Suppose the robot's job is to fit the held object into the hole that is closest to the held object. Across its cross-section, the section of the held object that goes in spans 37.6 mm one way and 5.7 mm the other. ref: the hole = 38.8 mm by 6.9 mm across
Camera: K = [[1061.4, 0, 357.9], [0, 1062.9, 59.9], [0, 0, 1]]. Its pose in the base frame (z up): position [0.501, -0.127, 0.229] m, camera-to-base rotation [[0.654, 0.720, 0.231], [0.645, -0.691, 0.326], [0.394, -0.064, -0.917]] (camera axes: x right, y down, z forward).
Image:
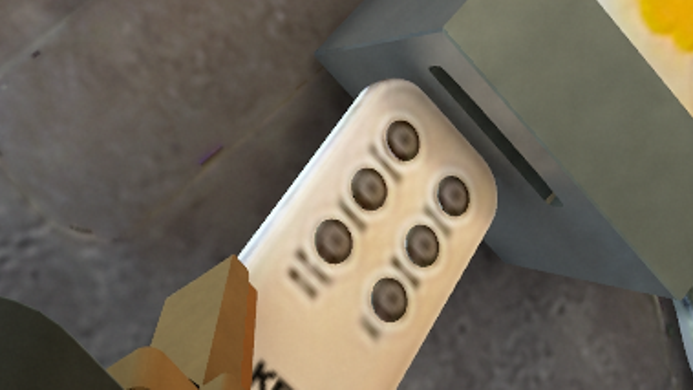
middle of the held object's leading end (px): (448, 126)
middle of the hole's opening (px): (497, 138)
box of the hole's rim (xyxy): [429, 66, 561, 207]
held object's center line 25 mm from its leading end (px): (388, 216)
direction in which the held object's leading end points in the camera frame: [0.50, -0.64, 0.58]
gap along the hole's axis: 1.7 mm
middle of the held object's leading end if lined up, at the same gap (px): (492, 144)
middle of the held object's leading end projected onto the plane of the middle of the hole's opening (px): (453, 120)
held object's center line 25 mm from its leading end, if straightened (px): (368, 218)
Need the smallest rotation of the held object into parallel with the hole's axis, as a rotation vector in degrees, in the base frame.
[17, 0, 0]
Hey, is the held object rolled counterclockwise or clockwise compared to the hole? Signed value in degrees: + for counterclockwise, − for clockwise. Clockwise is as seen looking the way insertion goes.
0
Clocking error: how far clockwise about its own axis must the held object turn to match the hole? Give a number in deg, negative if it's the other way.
0
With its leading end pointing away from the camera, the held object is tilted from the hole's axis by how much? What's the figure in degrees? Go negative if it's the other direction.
16
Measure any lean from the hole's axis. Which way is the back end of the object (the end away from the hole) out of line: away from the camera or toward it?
Toward it
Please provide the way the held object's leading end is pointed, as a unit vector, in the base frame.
[0.00, 0.96, -0.30]
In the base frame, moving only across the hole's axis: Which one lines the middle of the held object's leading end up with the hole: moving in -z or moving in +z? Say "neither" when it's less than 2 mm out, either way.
+z
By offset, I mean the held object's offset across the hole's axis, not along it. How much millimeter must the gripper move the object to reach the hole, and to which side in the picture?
8.8 mm to the right
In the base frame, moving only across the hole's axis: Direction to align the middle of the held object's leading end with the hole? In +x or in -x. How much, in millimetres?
4.9 mm +x
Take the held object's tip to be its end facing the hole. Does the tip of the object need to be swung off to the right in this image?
Yes.
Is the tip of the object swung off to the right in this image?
No.
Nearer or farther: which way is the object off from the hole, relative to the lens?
Farther
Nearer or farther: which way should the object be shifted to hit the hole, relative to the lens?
Nearer
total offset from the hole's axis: 12.5 mm
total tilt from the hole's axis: 17°
